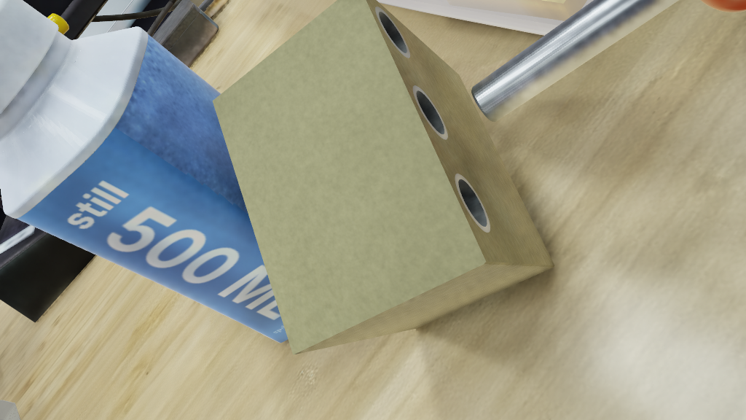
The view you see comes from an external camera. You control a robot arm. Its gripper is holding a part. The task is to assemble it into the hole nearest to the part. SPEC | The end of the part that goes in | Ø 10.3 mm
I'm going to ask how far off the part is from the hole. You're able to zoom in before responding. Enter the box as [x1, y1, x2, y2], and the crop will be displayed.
[370, 0, 610, 240]
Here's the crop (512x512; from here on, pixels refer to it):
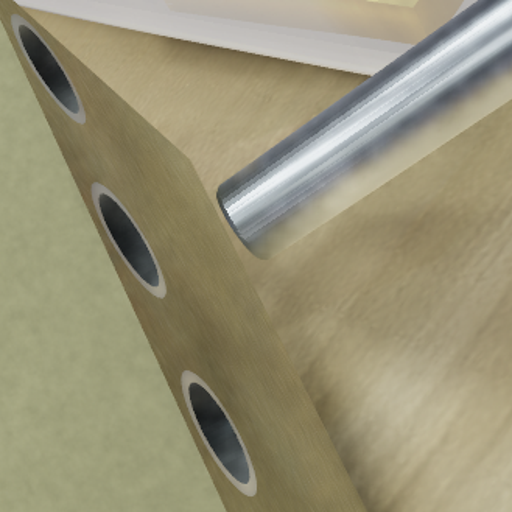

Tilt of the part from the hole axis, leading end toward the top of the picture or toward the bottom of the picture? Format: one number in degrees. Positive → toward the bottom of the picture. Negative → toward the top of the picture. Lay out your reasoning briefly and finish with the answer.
Leading end at (240, 225)
20 mm back along its center line: (397, 116)
If it were straight, that would be at (403, 125)
The difference has a component of 10.5 px toward the top of the picture
At about 9.38 px/mm, that's 10.5 / 9.38 = 1.1 mm
Its rear end leans asin(1.1 / 20) = 3° that way, so its leading end points toward the bottom of the picture
So: +3

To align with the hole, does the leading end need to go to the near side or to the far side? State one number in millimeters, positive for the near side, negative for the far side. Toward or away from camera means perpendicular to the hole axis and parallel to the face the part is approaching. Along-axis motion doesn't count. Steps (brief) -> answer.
Leading end at (240, 225), hole at (129, 240)
Gap along the axis ≈ 10.8 mm
Pushed straight in, it lands at (159, 274)
Its miss has a component of 8.2 px to the far side
Scale that way ≈ 1.96 px/mm
Offset = 8.2 / 1.96 = 4.2 mm
So: +4.2

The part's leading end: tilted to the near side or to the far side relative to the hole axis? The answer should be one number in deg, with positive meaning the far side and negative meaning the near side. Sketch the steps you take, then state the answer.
If it were straight, the part would be seen about 82° from end-on
It's seen about 79° from end-on
Its rear end leans 82 - 79 = 3° to the near side, so its leading end points to the far side
So: +3

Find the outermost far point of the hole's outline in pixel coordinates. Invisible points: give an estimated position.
(140, 234)

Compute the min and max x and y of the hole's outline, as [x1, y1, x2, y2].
[98, 193, 159, 286]

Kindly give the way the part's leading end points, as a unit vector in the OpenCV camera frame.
[-0.74, 0.49, 0.45]

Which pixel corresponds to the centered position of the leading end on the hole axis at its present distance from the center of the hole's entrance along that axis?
(211, 188)
